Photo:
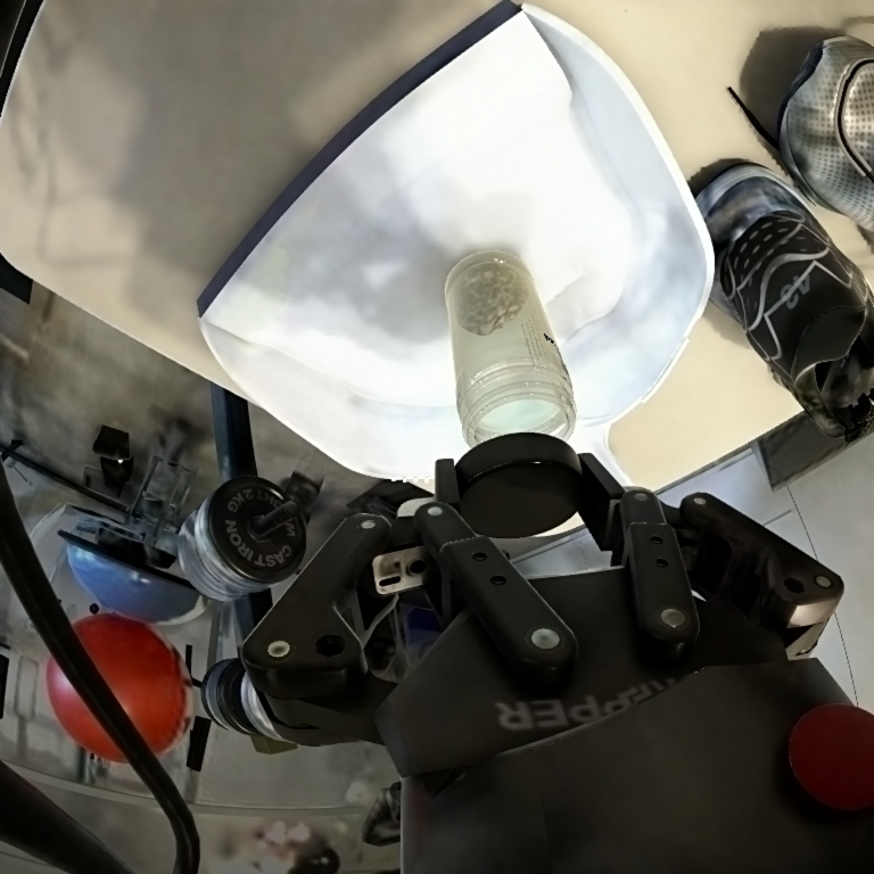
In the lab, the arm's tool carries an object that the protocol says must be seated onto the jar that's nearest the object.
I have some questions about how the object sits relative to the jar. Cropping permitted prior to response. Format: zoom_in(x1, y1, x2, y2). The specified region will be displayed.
zoom_in(430, 350, 640, 560)
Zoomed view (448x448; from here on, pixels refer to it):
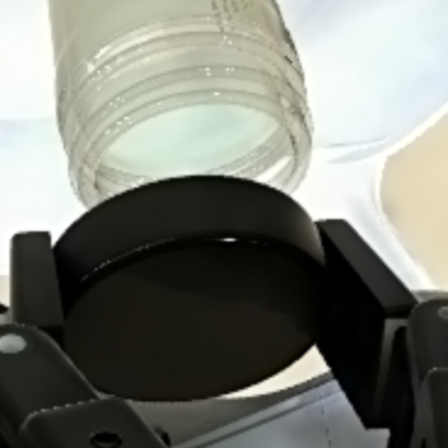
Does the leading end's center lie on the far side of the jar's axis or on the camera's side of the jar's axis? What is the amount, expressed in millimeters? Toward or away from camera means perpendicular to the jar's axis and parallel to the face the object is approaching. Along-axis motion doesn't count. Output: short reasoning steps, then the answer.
Leading end at (183, 271), jar at (197, 177)
Gap along the axis ≈ 13.4 mm
Pushed straight on, it lands at (172, 211)
Its miss has a component of 28.4 px away from the camera
Scale that way ≈ 3.23 px/mm
Offset = 28.4 / 3.23 = 8.8 mm
Final answer: Far side, 8.8 mm
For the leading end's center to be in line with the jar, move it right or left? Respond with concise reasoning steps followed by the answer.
Leading end at (183, 271), jar at (197, 177)
Gap along the axis ≈ 13.4 mm
Pushed straight on, it lands at (172, 211)
Its miss has a component of 30.8 px left
Scale that way ≈ 5.45 px/mm
Offset = 30.8 / 5.45 = 5.7 mm
Final answer: Right
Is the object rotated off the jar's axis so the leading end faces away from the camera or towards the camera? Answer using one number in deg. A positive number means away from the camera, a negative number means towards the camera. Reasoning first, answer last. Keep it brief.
Leading end at (183, 271)
10 mm back along its center line: (191, 317)
If it were straight, that would be at (191, 320)
The difference has a component of 2.8 px towards the camera
At about 2.78 px/mm, that's 2.8 / 2.78 = 1.0 mm
Its rear end leans asin(1.0 / 10) = 6° that way, so its leading end points away from the camera
Final answer: 6
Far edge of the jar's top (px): (208, 242)
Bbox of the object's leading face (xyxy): [43, 173, 319, 349]
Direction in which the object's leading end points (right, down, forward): [-0.02, -0.72, 0.69]
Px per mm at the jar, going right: 5.6
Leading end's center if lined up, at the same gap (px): (210, 239)
